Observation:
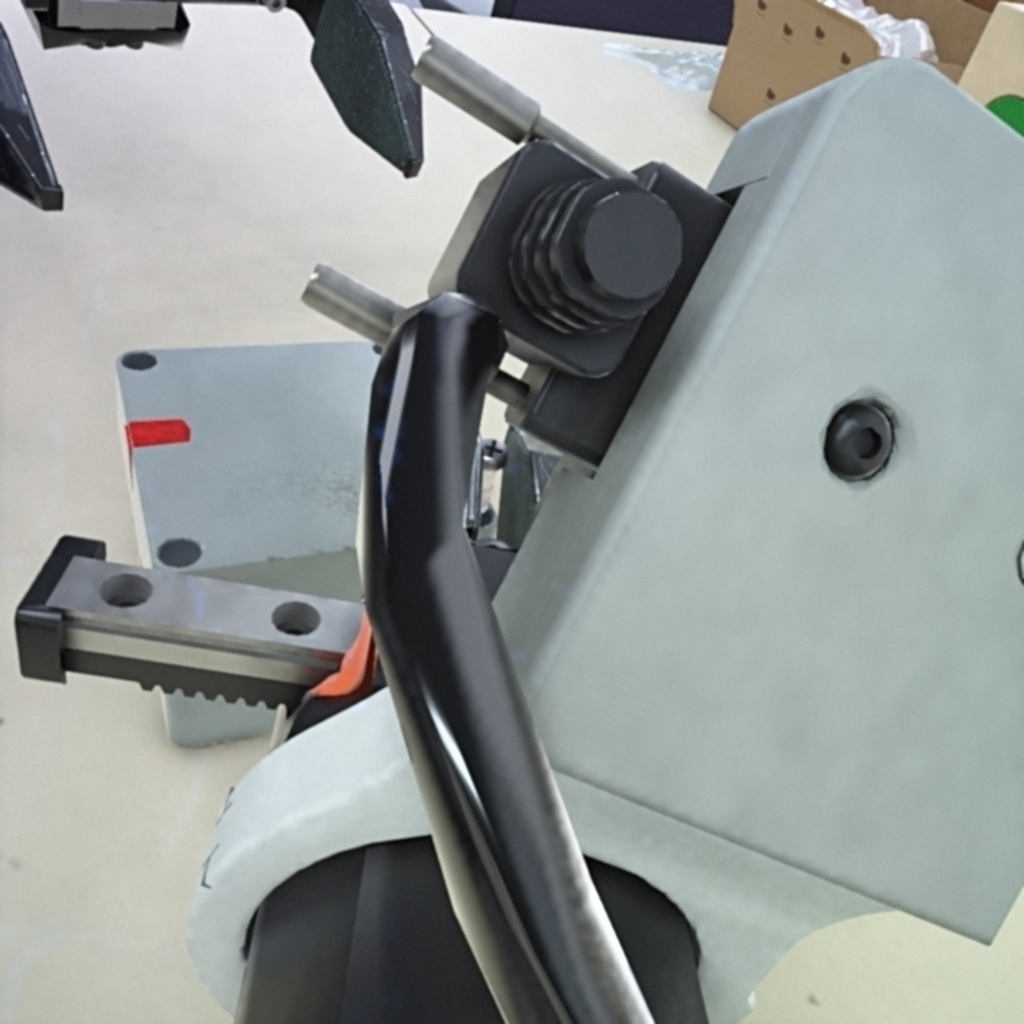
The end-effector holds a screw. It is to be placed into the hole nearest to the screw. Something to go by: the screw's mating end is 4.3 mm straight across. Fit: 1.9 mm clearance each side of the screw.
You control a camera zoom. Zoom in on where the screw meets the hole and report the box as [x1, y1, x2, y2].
[350, 380, 550, 580]
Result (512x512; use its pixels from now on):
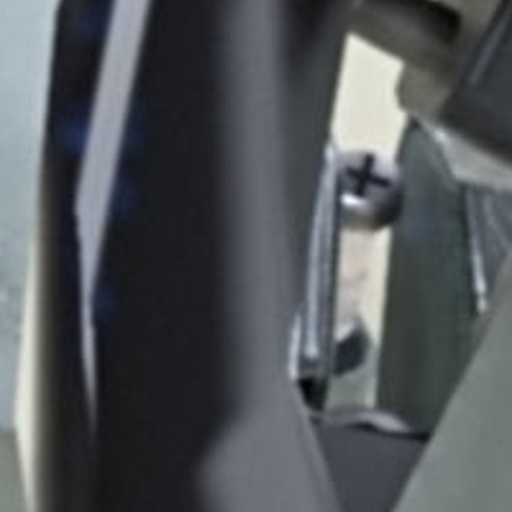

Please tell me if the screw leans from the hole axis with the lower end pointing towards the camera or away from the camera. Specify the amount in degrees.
away, 20°
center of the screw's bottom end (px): x=328, y=324
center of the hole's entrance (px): x=321, y=343
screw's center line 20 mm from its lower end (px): x=358, y=203
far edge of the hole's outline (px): x=328, y=313
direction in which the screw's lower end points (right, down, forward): [-0.15, 0.48, 0.87]
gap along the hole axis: 2.6 mm
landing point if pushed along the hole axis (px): x=323, y=346
